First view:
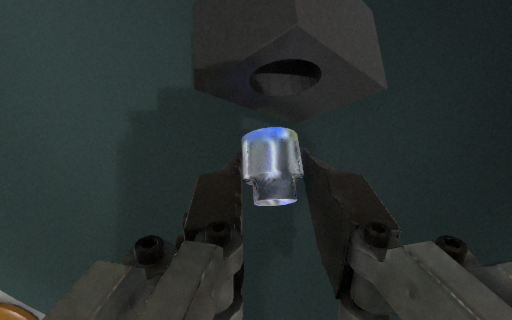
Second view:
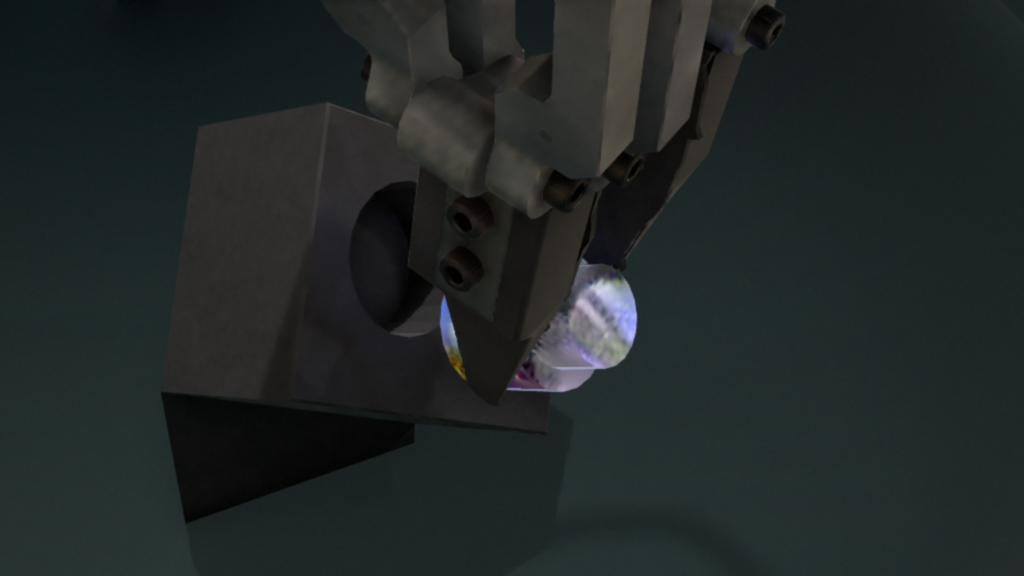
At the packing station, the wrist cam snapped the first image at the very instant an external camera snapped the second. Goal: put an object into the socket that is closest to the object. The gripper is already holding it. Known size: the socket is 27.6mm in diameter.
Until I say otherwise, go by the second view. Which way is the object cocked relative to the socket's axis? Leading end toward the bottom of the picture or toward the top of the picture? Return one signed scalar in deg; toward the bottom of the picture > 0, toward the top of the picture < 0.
3
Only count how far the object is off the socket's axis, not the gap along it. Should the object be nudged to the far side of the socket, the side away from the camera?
Yes
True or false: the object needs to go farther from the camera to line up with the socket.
True
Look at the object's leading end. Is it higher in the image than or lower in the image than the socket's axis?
Lower
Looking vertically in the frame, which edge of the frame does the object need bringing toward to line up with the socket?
The top edge
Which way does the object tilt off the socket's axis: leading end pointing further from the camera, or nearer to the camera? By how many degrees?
1° further
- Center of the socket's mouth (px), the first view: (285, 79)
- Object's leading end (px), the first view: (269, 136)
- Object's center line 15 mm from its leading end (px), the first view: (272, 173)
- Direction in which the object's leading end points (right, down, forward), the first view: [-0.08, -0.95, 0.31]
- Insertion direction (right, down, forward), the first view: [-0.07, -0.96, 0.26]
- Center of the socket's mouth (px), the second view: (410, 258)
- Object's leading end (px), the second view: (485, 323)
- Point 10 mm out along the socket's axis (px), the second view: (448, 257)
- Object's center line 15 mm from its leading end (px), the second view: (550, 319)
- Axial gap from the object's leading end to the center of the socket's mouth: 19.4 mm
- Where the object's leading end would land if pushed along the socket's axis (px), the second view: (407, 323)
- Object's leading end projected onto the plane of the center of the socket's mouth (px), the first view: (265, 91)
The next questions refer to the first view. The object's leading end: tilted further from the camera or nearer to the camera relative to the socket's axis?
Further
